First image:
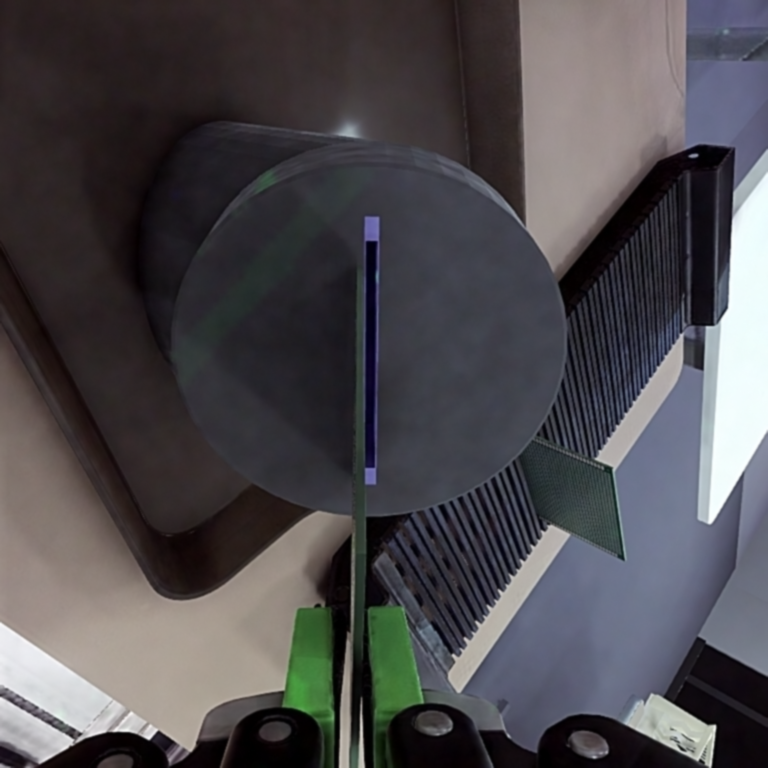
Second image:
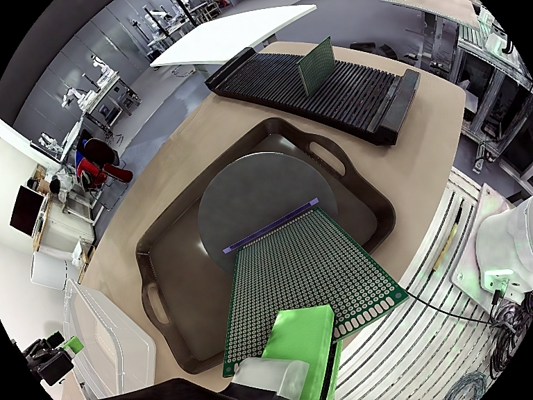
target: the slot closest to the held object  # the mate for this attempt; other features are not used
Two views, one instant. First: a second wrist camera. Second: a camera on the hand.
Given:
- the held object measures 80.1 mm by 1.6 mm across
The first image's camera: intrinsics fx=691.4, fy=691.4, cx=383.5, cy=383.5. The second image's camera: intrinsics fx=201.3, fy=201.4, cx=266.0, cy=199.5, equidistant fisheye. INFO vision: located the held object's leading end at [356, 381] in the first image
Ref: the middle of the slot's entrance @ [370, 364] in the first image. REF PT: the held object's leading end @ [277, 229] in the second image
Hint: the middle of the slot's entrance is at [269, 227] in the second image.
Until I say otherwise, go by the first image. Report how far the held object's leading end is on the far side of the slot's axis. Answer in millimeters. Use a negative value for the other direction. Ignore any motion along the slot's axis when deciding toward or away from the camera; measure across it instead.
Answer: +5.4

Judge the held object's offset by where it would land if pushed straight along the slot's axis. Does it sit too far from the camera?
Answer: Yes.

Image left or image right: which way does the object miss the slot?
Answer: Image left

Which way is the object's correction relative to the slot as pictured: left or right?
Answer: Right

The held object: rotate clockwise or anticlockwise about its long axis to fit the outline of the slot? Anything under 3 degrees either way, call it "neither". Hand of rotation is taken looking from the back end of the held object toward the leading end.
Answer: neither

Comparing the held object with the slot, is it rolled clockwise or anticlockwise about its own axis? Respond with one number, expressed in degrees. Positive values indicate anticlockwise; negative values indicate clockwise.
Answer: -1.3

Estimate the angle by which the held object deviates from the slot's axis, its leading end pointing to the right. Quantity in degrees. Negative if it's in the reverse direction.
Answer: -0.4

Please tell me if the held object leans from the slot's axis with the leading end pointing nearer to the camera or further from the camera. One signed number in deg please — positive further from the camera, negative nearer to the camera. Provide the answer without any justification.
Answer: -0.7
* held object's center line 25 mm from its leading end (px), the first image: [356, 424]
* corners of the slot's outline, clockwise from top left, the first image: [365, 240], [377, 240], [375, 468], [364, 468]
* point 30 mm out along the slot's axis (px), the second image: [272, 242]
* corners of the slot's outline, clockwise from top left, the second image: [229, 247], [309, 202], [311, 205], [231, 250]
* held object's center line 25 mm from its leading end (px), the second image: [281, 241]
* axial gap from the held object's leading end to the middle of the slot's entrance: 1.6 mm
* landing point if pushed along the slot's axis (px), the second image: [277, 228]
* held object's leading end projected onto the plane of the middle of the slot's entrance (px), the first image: [356, 379]

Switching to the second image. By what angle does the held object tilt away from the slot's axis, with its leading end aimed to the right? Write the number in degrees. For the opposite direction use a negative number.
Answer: -0.6
